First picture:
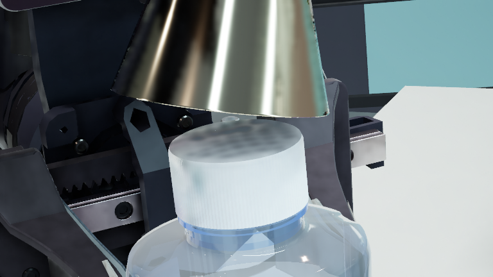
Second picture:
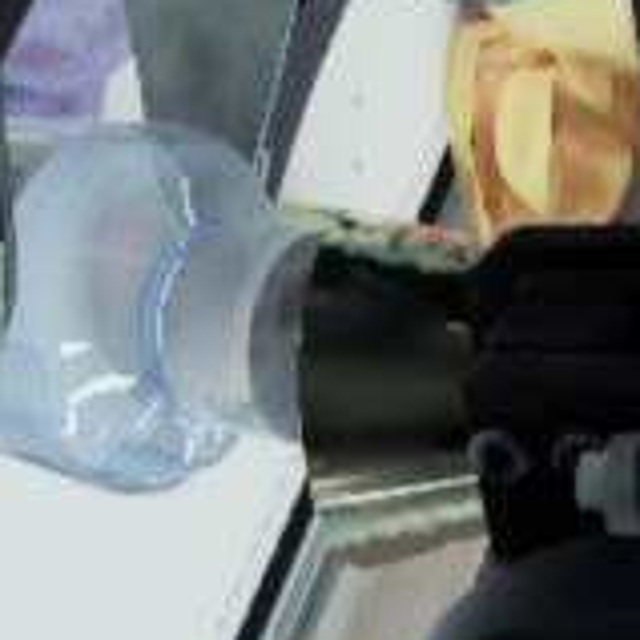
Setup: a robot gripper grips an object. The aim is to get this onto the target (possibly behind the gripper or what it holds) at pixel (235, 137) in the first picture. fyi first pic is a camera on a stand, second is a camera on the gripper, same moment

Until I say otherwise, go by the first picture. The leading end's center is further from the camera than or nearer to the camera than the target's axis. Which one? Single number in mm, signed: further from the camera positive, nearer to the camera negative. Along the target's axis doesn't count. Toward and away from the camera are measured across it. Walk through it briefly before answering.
The first picture: leading end at [220, 100], target at [235, 137]
The second picture: leading end at [368, 389], target at [319, 338]
Let g be the gap along the axis, d the offset away from the first picture's camera, and s the offset to the right in the first picture
s ≈ -2.7 mm
In the first picture it looks 9.2 mm out along the axis: 0.95 g + 0.31 d = 9.2
In the second picture it looks 6.1 mm across the axis (down is positive): -1.0 d - 0.05 s = 6.1
Solving: g = 11.6 mm, d = -6.0 mm
Answer: -6.0
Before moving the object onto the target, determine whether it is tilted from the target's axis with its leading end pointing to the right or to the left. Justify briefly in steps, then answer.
Leading end at [220, 100]
20 mm back along its center line: [229, 16]
If it were straight, that would be at [211, 18]
The difference has a component of 17.9 px to the right
At about 4.25 px/mm, that's 17.9 / 4.25 = 4.2 mm
Its back end leans asin(4.2 / 20) = 12° that way, so its leading end points to the left
Answer: left
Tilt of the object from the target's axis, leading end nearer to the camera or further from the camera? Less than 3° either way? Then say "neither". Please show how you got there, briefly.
If it were straight, the object would be seen about 74° from end-on
It's seen about 84° from end-on
Its back end leans 84 - 74 = 10° further from the camera, so its leading end points nearer to the camera
Answer: nearer
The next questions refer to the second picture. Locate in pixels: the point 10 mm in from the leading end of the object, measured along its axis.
[434, 387]
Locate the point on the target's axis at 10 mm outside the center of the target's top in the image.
[374, 348]
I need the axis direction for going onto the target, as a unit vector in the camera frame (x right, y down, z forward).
[-0.84, -0.04, 0.54]
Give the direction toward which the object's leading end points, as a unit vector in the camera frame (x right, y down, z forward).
[-0.94, 0.09, 0.32]
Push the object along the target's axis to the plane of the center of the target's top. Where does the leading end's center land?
[303, 377]
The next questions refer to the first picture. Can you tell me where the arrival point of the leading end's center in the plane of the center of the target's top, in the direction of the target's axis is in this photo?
[224, 146]
